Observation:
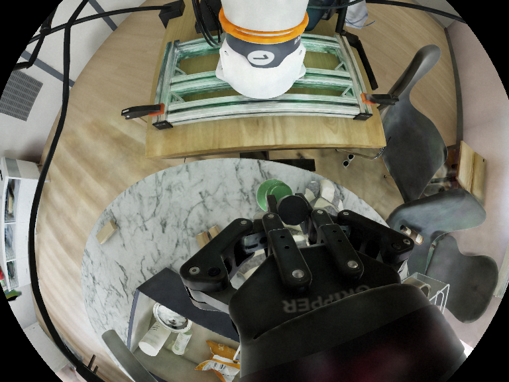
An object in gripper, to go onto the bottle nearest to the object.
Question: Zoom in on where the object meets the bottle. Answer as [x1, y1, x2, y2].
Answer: [230, 150, 330, 250]
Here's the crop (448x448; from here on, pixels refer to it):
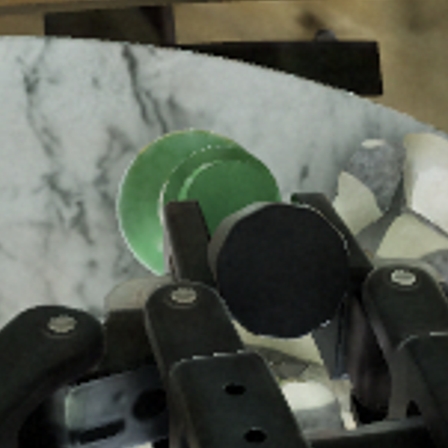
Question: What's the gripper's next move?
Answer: Shift the object 2.4 mm to the left and 10.4 mm toward the top of the picture. Then push it straight on.
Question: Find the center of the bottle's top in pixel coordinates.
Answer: (231, 207)
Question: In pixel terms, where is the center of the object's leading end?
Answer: (267, 266)
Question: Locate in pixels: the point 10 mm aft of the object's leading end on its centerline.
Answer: (278, 270)
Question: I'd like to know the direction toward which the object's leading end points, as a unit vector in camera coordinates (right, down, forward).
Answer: [0.00, 0.02, 1.00]
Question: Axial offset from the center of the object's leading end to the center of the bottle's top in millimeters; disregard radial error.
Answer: Can't tell exactly when looking along the axis: roughly 13 to 32 mm. A side view would help.
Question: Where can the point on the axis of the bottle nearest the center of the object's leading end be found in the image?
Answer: (254, 207)
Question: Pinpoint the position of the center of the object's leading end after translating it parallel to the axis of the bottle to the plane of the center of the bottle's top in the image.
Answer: (242, 256)
